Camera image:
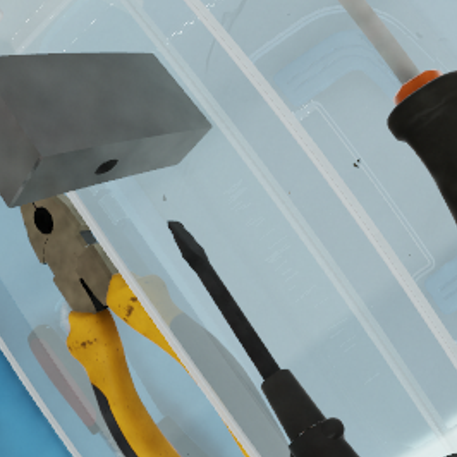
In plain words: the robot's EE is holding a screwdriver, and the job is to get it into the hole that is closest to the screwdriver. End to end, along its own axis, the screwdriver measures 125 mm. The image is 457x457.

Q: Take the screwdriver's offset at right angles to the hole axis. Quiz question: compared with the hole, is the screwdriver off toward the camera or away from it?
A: Away from it

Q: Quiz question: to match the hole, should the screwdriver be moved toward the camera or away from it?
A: Toward it

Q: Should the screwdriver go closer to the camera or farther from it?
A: Closer

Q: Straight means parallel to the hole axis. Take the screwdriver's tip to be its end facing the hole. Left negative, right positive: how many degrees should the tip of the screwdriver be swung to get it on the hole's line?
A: -3.5°

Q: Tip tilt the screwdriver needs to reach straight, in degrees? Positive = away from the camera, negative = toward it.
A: -21.7°

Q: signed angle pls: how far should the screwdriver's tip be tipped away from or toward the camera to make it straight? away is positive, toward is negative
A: -21.7°

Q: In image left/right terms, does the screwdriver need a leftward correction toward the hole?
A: Yes
